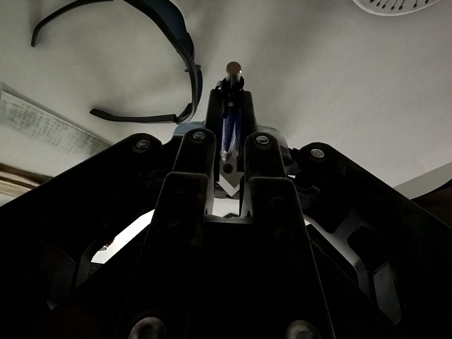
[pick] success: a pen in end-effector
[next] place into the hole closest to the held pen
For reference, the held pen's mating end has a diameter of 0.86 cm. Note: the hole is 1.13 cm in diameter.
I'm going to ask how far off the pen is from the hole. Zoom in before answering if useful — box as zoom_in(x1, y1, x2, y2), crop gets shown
zoom_in(180, 100, 280, 200)
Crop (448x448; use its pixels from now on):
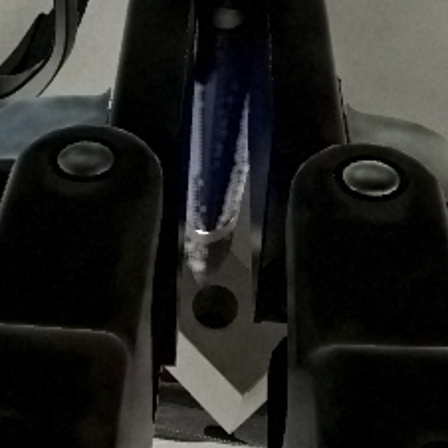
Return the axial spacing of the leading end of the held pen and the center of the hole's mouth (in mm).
15.7
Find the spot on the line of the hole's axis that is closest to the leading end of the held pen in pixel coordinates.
[218, 284]
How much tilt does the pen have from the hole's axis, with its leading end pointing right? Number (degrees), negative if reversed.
0.6
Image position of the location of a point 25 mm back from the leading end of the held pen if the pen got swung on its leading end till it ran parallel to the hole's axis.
[208, 242]
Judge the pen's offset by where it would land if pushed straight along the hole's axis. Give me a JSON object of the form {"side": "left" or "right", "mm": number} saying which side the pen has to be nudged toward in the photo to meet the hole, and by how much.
{"side": "right", "mm": 3.7}
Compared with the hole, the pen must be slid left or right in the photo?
Right
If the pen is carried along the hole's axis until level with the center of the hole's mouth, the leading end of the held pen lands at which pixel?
[200, 305]
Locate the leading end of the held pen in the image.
[202, 283]
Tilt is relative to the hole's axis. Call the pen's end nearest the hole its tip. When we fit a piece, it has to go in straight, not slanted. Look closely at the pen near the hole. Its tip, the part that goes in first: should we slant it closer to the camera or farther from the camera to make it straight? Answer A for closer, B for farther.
A
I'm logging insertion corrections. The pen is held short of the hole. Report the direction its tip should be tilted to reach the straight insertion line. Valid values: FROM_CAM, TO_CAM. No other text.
TO_CAM
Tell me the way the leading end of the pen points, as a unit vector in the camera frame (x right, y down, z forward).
[-0.03, 0.24, 0.97]
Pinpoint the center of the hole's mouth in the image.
[215, 306]
